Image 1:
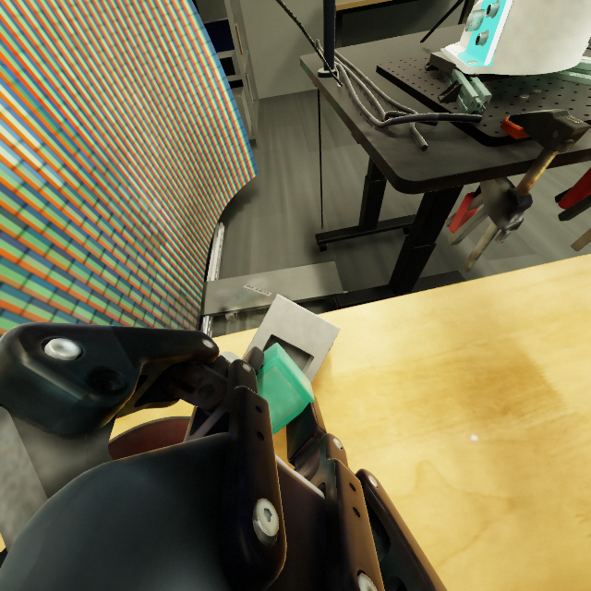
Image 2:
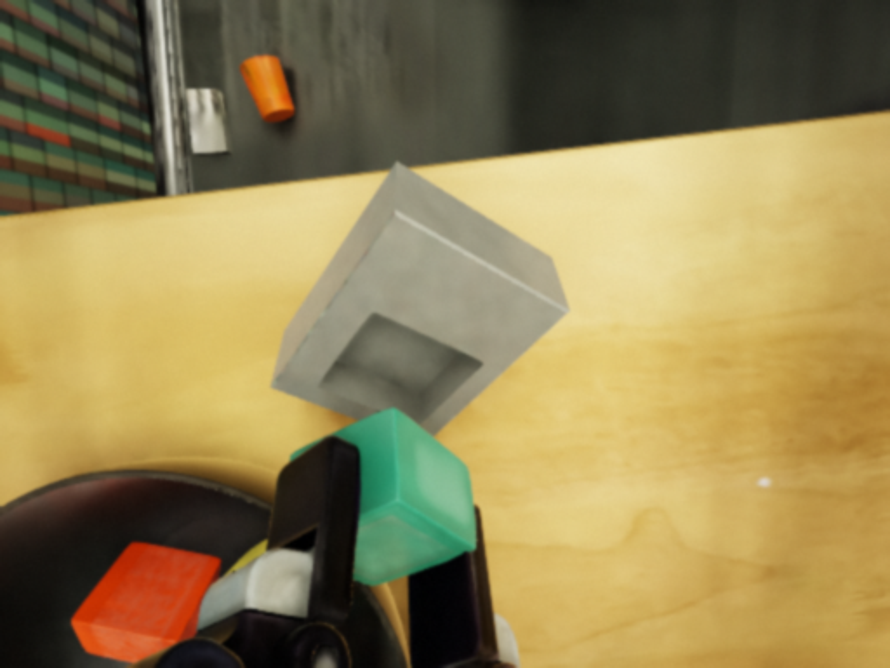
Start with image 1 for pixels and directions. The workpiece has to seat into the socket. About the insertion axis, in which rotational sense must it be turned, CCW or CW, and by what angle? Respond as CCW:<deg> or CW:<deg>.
CCW:23
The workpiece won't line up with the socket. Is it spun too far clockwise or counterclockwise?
It's spun 23° too far clockwise.
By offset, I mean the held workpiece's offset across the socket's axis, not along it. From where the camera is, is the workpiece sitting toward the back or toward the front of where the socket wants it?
front
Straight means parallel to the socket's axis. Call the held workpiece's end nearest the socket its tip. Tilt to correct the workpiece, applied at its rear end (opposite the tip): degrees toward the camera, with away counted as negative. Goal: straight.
3°
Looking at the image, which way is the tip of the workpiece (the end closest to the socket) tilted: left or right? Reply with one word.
left
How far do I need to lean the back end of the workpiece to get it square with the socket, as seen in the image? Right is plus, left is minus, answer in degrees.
-2°
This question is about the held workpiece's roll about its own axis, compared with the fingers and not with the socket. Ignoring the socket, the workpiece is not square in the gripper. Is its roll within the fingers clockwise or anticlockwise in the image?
Clockwise
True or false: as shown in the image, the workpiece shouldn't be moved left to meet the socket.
True
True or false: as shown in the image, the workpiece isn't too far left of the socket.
False
